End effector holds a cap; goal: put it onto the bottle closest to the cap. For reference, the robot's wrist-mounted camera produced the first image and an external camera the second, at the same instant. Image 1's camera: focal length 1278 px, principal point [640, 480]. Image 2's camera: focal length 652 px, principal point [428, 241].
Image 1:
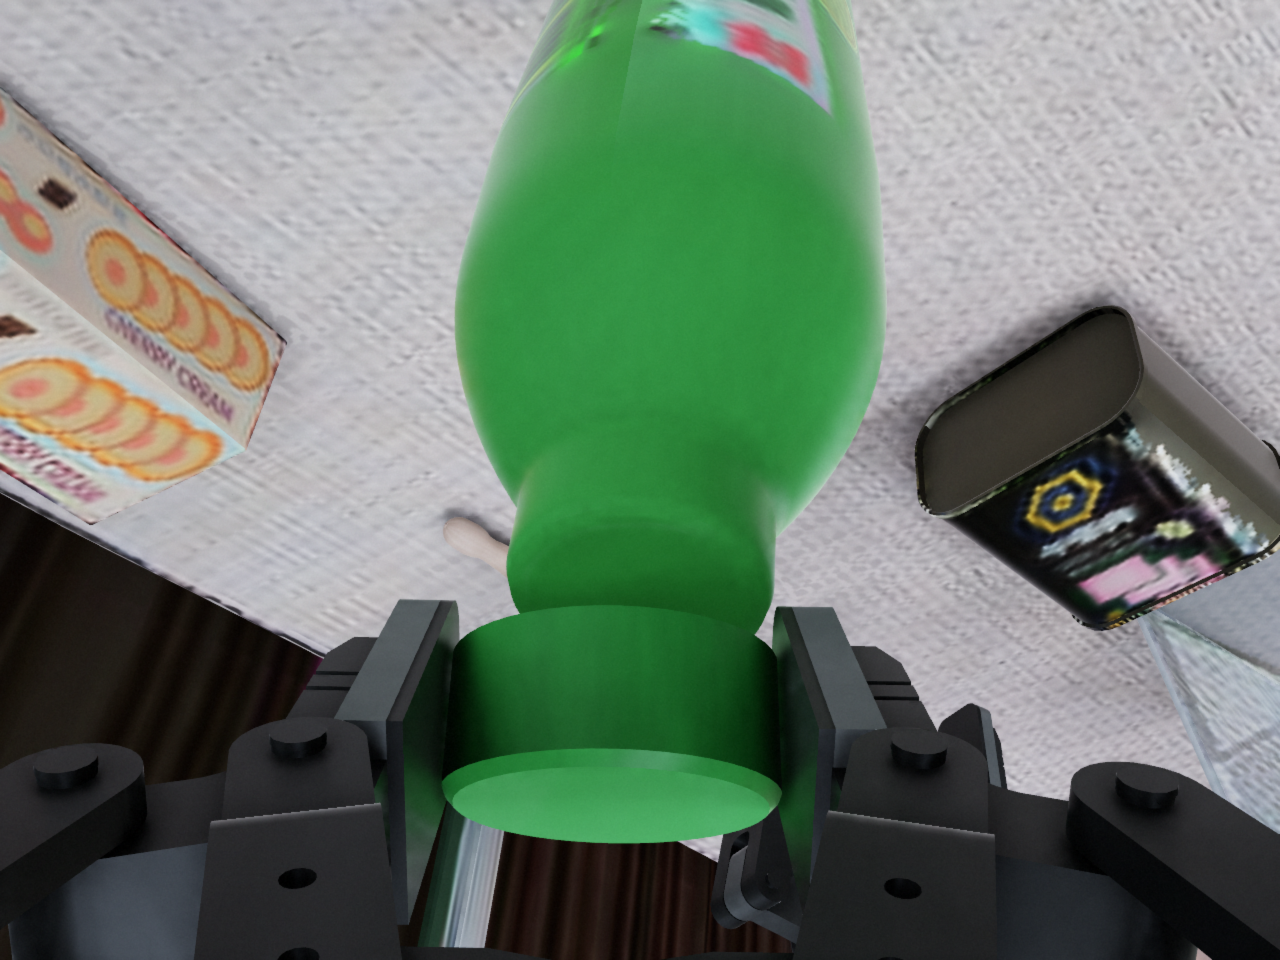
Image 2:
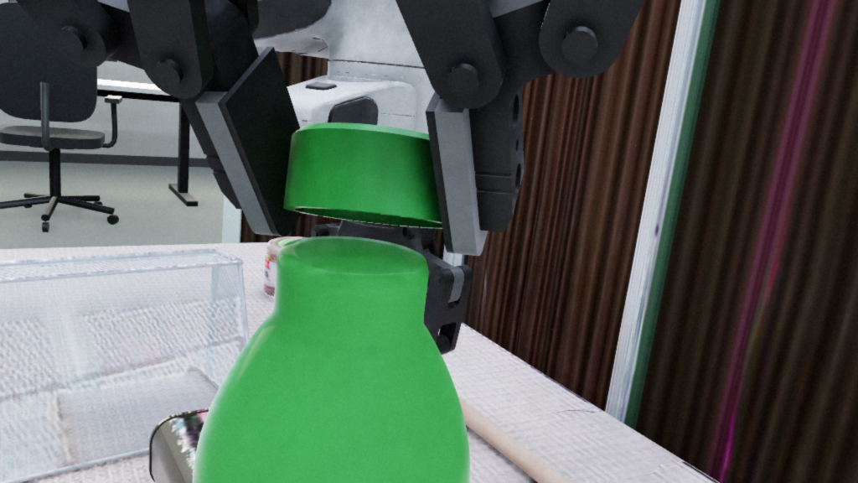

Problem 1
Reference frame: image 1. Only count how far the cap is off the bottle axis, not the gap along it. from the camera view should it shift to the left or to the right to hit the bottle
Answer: to the right
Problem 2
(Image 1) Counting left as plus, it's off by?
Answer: 1.7 mm
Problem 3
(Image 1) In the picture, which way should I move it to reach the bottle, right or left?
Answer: right
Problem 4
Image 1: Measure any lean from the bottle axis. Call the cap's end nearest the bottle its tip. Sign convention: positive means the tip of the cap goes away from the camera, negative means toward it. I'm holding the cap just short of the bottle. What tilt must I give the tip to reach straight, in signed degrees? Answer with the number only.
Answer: 14
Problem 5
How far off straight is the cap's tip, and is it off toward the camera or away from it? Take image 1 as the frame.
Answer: 14°, toward the camera
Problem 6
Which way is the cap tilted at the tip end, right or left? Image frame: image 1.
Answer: Left
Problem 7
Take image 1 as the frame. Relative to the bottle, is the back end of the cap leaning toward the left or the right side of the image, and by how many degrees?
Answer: Toward the right side, 5 degrees
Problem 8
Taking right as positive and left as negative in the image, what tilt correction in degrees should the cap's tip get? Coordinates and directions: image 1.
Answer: 5°
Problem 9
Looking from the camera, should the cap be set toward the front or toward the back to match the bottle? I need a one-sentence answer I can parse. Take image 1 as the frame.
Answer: It should be set toward the front.
